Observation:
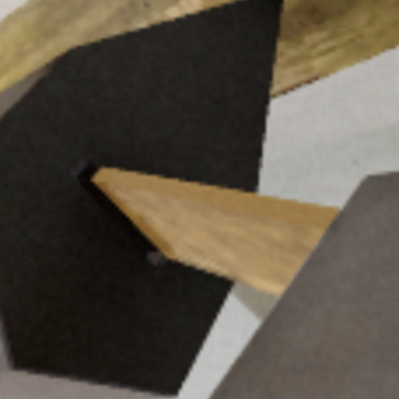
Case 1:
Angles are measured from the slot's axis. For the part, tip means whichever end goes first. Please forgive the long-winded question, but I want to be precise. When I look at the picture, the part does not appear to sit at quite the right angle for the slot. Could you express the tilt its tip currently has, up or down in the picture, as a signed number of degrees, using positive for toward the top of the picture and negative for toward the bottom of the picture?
+14°
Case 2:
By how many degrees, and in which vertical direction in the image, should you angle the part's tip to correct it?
14° down
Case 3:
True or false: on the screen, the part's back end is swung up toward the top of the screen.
False
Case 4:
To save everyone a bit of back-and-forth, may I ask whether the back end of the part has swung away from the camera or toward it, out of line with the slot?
Toward
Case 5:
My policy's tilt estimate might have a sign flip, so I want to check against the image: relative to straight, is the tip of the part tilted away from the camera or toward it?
The tip is tilted away from the camera.
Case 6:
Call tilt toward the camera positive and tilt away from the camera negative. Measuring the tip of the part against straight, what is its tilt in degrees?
-17°
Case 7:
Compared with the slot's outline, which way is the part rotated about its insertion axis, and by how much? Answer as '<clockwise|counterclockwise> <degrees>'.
counterclockwise 4
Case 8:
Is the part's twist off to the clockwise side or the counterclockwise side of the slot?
counterclockwise
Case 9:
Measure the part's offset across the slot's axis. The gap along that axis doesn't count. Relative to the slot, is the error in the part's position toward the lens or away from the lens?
Toward the lens
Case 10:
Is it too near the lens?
Yes
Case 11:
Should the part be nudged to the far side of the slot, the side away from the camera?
Yes
